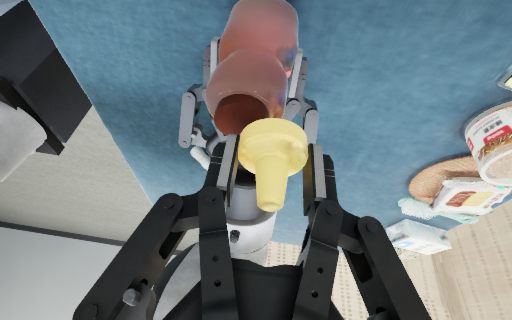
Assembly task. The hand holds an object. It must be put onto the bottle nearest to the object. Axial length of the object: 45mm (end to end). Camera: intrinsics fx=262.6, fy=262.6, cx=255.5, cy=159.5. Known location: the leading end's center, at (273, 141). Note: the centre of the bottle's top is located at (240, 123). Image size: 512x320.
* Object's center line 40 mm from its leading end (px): (269, 199)
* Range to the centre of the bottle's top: 17.7 cm
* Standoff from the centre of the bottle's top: 14.6 mm
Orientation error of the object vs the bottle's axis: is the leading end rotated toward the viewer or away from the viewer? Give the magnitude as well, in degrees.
Away, 1.4 deg
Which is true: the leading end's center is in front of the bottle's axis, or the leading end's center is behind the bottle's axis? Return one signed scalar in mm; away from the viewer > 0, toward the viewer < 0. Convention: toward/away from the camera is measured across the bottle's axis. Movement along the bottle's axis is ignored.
-5.8
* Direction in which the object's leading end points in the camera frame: [0.08, -0.81, 0.58]
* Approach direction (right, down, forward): [0.14, -0.81, 0.56]
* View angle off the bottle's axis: 48.7 deg
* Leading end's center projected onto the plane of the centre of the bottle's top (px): (275, 124)
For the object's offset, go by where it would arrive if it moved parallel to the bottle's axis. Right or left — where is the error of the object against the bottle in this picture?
Right
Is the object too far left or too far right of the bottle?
right
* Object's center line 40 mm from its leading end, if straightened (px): (265, 199)
